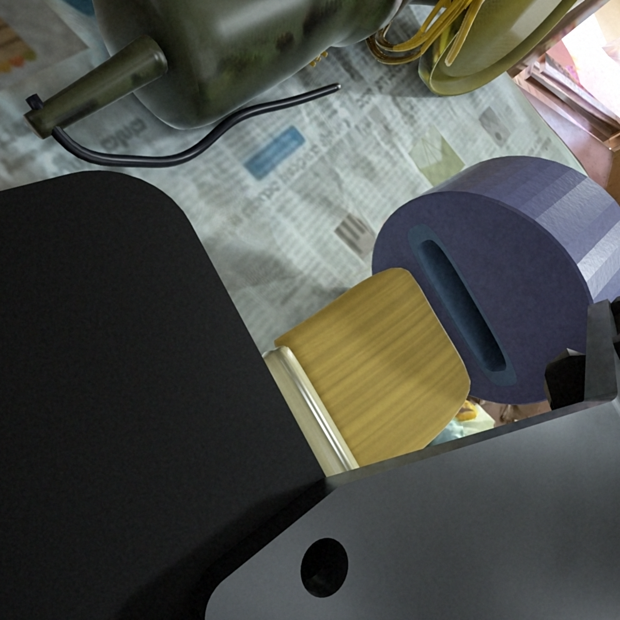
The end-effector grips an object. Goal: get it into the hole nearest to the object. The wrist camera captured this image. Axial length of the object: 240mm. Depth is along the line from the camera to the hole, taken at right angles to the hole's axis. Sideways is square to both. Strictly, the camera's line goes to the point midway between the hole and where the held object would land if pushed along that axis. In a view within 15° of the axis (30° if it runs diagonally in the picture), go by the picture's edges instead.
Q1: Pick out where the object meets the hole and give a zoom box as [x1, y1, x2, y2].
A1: [280, 190, 610, 520]
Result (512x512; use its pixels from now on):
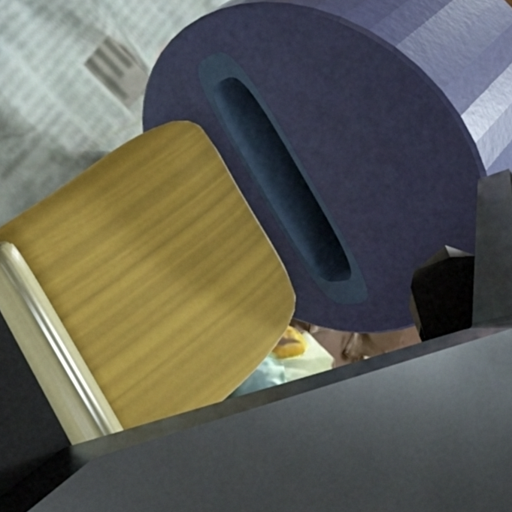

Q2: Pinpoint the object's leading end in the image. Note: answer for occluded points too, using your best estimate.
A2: (249, 209)

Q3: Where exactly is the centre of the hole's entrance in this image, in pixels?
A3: (281, 181)

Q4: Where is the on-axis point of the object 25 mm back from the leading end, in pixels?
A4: (179, 261)

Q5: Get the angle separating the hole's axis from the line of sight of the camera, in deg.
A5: 44

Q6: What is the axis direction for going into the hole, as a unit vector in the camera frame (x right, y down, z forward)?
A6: [0.72, -0.48, 0.50]

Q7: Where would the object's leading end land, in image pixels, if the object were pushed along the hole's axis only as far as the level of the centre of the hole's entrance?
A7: (280, 181)

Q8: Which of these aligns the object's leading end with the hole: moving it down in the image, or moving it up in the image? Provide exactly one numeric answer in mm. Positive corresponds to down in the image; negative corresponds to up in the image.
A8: 0

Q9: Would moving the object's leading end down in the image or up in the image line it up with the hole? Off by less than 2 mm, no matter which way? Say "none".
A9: none

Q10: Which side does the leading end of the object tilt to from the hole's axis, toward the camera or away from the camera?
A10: Toward

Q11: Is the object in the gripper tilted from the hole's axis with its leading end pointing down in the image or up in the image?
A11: Down

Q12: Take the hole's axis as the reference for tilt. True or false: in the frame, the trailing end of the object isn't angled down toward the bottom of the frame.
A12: True
